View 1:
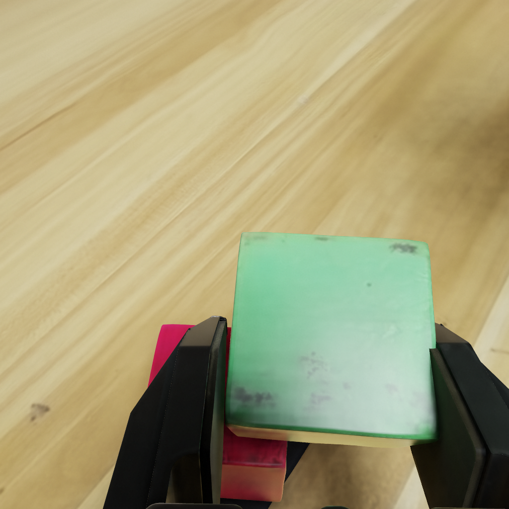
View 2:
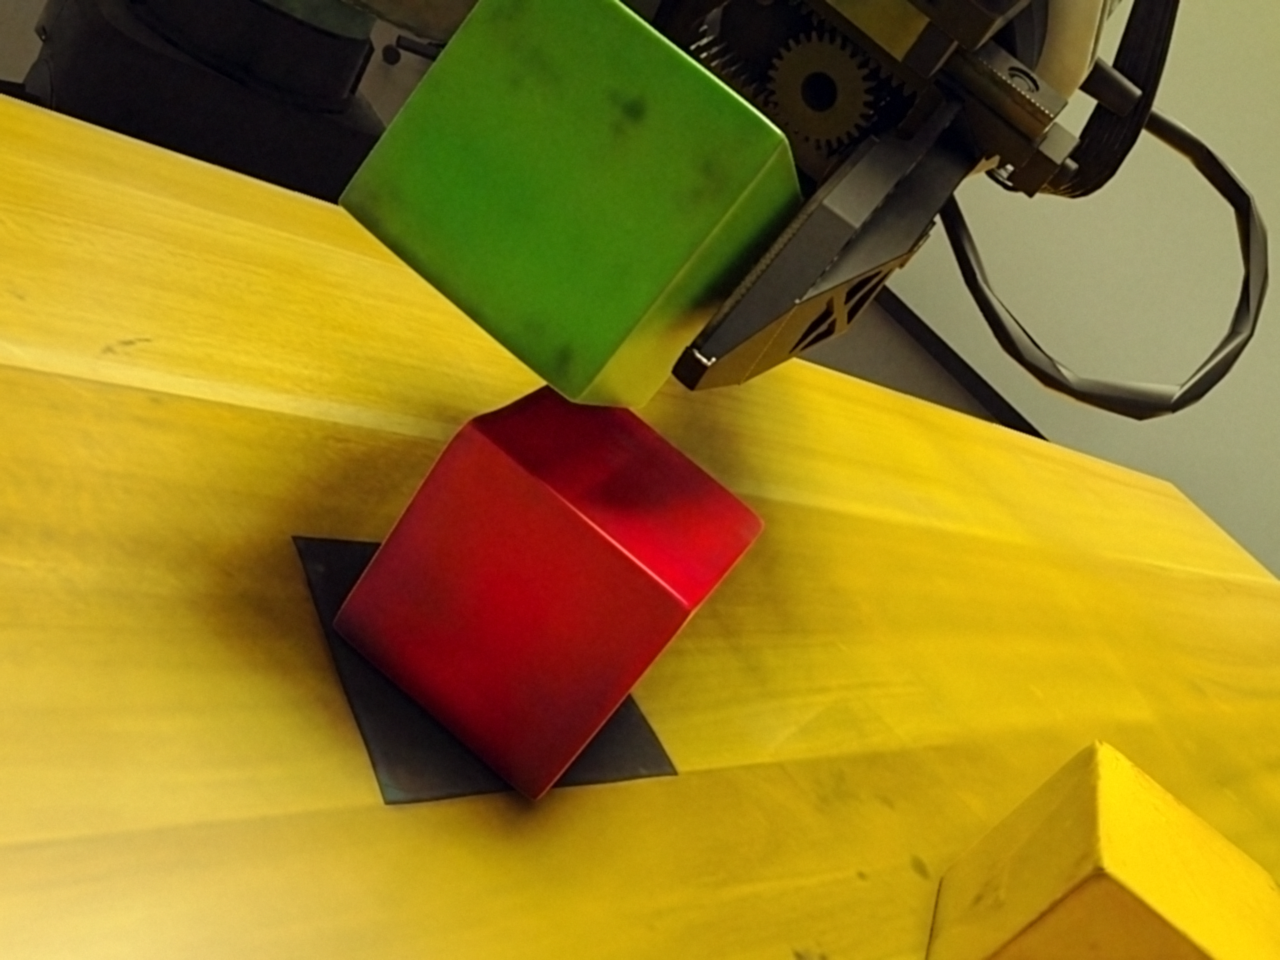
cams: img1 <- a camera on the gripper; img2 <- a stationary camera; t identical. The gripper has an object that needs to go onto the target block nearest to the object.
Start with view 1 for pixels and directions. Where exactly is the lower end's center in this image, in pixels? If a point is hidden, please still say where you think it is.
(315,363)
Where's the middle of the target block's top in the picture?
(217,387)
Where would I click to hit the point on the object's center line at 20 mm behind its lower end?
(323,346)
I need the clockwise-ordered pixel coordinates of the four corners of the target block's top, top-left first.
(159,321), (289,328), (287,467), (131,457)
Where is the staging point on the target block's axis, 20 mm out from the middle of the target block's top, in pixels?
(212,353)
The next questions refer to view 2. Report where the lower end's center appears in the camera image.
(504,318)
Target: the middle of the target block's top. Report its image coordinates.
(631,472)
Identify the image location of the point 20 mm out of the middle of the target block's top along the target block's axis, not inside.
(711,364)
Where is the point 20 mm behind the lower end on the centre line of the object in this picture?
(592,201)
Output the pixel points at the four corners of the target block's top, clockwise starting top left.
(459,414), (583,365), (772,520), (695,613)
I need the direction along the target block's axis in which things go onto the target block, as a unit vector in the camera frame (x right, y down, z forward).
[-0.54, 0.73, 0.42]
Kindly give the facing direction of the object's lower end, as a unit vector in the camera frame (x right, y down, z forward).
[-0.62, 0.76, 0.17]
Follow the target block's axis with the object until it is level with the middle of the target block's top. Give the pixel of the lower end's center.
(476,363)
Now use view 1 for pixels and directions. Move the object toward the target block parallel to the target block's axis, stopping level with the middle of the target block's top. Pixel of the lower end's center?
(313,376)
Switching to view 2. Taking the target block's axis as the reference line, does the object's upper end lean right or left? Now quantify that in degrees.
4° right
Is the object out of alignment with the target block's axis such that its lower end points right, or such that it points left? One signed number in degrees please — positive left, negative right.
4
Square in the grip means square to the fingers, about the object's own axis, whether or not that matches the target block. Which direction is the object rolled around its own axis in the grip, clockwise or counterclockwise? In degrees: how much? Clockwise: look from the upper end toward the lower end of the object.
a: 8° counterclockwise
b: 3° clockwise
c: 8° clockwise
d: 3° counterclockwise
b
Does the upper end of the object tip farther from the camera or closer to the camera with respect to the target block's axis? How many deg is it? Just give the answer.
15° farther
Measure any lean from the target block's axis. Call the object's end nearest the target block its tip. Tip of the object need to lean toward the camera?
No
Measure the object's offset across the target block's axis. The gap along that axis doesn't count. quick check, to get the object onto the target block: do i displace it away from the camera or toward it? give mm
toward the camera, 1.4 mm
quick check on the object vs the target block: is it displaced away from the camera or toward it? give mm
away from the camera, 1.4 mm
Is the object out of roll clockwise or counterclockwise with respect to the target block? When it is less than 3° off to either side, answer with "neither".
neither
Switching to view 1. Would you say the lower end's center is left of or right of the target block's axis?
Right
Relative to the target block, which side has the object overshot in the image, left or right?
Right
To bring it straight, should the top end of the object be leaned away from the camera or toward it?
Lean it 15 degrees away from the camera.
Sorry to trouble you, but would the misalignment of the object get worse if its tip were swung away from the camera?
Yes
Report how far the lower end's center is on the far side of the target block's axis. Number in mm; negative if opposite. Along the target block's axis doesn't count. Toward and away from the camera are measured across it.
4.7
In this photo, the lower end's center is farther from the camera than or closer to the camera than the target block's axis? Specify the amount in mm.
4.7 mm farther
